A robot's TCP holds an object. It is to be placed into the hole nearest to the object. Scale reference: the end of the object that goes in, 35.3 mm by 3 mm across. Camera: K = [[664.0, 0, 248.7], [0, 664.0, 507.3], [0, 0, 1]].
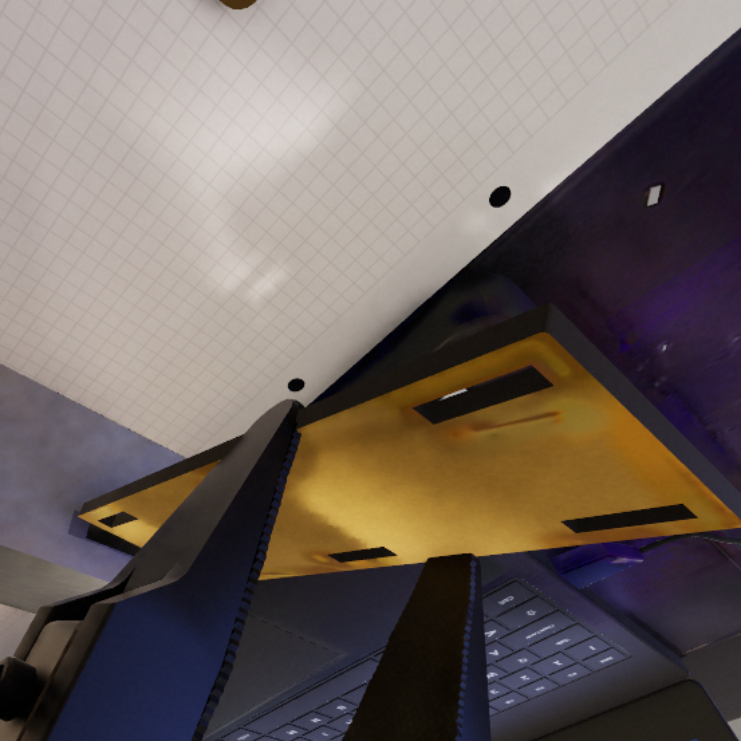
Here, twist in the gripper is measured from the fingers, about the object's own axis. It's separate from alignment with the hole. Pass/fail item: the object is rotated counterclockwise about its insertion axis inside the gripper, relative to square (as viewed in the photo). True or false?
True

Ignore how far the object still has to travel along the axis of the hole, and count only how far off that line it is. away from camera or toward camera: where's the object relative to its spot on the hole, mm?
toward camera, 5.0 mm

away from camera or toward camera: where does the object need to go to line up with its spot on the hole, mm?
away from camera, 5.0 mm

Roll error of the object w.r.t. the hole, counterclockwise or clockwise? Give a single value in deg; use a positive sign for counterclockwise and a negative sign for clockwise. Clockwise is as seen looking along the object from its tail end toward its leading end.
-6.5

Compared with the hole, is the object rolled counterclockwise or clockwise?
Clockwise

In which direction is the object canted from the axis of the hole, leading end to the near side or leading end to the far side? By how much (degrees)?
6.9° to the far side

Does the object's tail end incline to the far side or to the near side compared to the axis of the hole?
Near side

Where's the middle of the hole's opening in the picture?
(159, 556)

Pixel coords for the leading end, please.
(153, 546)

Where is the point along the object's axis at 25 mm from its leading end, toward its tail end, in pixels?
(213, 532)

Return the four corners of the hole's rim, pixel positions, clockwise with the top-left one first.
(91, 518), (223, 571), (219, 589), (85, 538)

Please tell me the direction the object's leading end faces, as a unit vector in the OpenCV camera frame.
[-0.56, 0.15, 0.81]

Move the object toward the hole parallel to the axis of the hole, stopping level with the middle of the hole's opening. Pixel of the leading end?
(138, 549)
